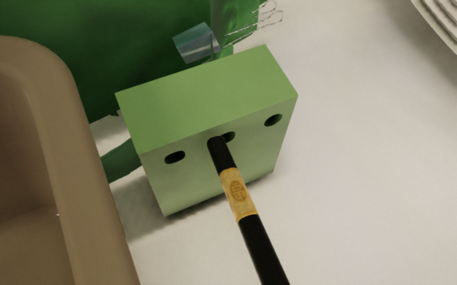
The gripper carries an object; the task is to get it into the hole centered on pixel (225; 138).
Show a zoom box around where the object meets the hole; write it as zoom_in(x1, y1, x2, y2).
zoom_in(150, 80, 280, 210)
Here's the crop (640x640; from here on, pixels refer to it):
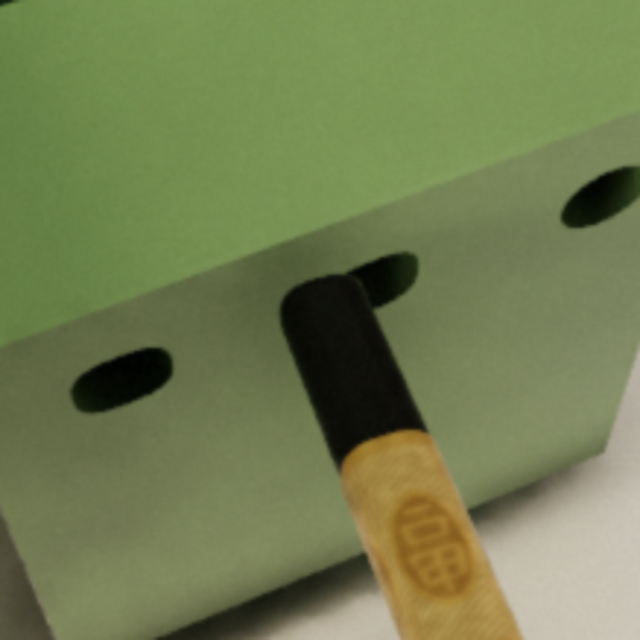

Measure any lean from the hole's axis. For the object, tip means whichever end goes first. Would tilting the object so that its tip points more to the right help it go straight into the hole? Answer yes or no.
no

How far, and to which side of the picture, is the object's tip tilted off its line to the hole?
2° to the right

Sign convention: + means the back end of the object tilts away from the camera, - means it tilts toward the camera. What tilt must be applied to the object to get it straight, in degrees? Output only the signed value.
+19

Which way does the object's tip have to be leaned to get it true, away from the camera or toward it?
Toward

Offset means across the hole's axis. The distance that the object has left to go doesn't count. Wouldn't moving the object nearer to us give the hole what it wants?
No

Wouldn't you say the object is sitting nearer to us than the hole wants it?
Yes

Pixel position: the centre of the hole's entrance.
[371, 286]

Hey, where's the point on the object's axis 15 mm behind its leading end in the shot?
[379, 443]

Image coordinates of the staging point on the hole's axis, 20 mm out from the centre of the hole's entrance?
[477, 495]

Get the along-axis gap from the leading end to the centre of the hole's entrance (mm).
4.1

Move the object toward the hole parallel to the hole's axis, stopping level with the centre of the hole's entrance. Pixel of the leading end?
[299, 260]

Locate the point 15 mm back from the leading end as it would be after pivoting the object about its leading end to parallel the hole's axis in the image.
[402, 472]
